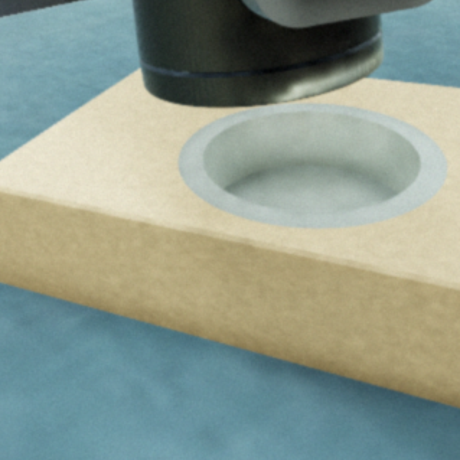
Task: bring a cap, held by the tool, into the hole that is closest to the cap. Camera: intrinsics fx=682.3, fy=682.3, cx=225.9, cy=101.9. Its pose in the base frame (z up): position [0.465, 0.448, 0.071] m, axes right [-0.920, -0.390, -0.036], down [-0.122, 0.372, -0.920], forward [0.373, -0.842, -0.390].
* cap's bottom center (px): (262, 67)
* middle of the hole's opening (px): (309, 154)
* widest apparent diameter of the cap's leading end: 242 px
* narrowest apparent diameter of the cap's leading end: 67 px
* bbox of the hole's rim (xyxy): [202, 111, 420, 212]
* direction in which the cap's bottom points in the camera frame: [0.13, 0.94, 0.32]
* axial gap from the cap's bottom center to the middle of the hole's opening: 22 mm
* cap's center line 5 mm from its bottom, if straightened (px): (261, 30)
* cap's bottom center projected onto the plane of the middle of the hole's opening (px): (264, 212)

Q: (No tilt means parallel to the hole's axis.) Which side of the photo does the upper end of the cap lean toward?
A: The left.

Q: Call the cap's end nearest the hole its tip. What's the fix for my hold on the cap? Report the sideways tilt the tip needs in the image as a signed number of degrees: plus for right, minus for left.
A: -6°

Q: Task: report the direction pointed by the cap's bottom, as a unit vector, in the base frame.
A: [-0.12, 0.03, -0.99]

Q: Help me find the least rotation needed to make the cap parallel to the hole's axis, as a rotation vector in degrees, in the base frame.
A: [-2, -7, 0]

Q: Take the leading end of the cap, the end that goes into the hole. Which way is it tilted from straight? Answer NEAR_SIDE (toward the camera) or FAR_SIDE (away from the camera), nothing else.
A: NEAR_SIDE

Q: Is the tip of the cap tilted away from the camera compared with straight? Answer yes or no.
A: no

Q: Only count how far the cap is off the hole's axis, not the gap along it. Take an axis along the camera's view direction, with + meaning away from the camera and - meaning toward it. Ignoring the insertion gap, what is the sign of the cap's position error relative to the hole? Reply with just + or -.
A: -

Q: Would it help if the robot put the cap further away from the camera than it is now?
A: Yes

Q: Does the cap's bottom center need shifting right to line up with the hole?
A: yes

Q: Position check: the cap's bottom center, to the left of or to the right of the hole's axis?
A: left
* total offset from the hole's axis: 19 mm
